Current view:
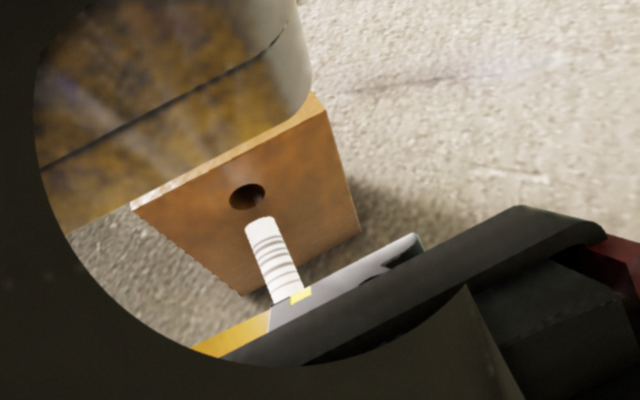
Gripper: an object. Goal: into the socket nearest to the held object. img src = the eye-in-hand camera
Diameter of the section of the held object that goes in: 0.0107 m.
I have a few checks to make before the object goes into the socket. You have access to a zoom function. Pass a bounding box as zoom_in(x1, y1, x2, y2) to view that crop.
zoom_in(170, 130, 360, 320)
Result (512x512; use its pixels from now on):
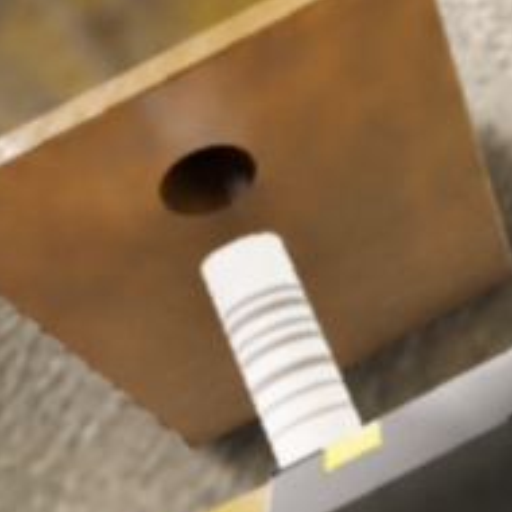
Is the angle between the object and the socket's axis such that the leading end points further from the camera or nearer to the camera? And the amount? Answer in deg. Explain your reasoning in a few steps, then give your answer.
If it were straight, the object would be seen about 55° from end-on
It's seen about 69° from end-on
Its rear end leans 69 - 55 = 14° further from the camera, so its leading end points nearer to the camera
Answer: 14° nearer
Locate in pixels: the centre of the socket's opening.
[208, 181]
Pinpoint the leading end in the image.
[241, 255]
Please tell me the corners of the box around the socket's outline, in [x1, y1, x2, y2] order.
[158, 144, 256, 215]
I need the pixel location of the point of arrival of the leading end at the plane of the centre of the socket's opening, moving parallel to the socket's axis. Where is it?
[210, 184]
